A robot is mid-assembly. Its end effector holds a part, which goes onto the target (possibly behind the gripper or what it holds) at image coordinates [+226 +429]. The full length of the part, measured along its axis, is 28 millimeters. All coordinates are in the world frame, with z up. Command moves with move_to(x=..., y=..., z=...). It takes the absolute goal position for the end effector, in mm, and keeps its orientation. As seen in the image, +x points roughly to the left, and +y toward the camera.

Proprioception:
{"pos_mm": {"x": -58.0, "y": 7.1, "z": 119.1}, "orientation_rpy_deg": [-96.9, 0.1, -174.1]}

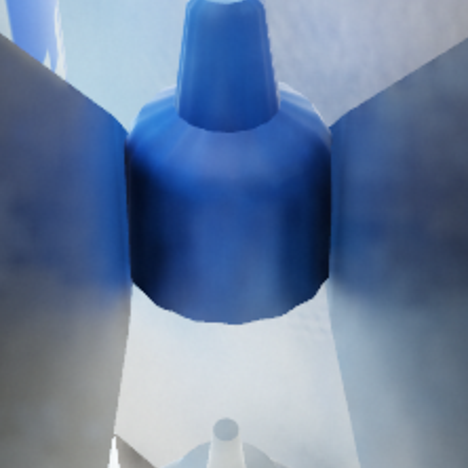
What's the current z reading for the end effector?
119.1
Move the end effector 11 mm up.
move_to(x=-58.0, y=7.1, z=130.1)
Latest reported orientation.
[-96.9, 0.1, -174.1]
